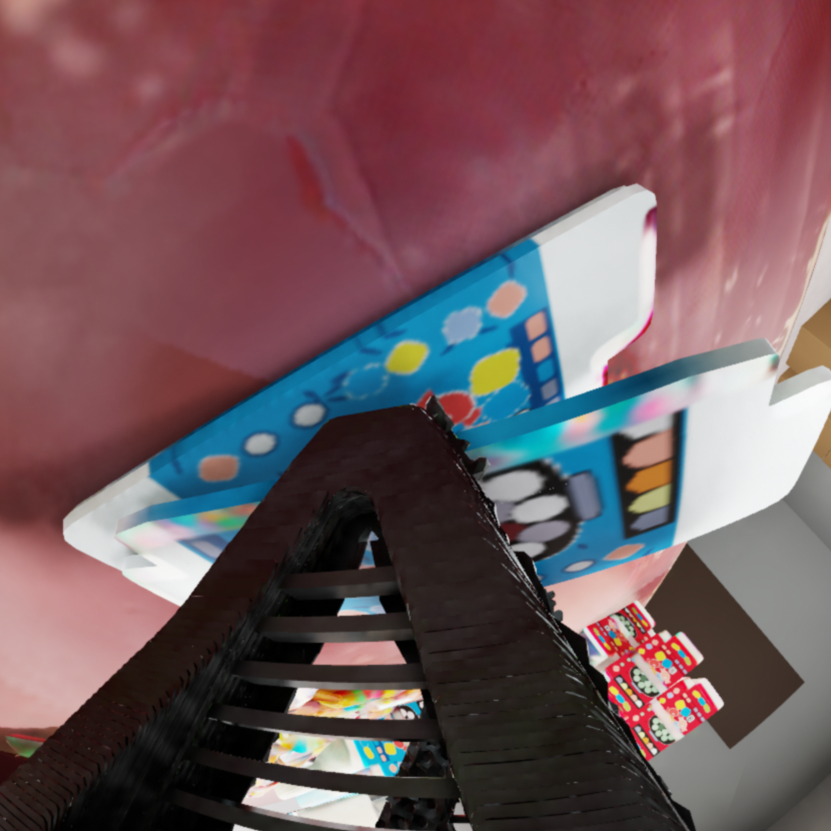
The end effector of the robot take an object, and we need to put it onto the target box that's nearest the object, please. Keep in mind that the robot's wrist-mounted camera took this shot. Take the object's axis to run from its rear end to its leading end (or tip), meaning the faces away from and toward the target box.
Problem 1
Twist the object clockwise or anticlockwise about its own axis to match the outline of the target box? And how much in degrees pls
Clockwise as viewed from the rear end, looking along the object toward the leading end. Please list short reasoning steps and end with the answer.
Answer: Across its leading end, its midline runs from (161, 584) to (815, 412)
Matched to the target box, that would run from (157, 581) to (814, 417)
So it's rolled about 1° anticlockwise
So: clockwise, 1°
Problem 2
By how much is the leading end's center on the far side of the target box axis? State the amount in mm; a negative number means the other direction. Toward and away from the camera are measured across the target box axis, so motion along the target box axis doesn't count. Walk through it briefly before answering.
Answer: Leading end at (451, 540), target box at (397, 450)
Gap along the axis ≈ 25.0 mm
Pushed straight on, it lands at (394, 437)
Its miss has a component of 13.3 px nearer to the camera
Scale that way ≈ 2.87 px/mm
Offset = 13.3 / 2.87 = 4.6 mm
So: -4.6
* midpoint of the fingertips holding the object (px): (453, 520)
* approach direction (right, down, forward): [-0.47, -0.57, 0.67]
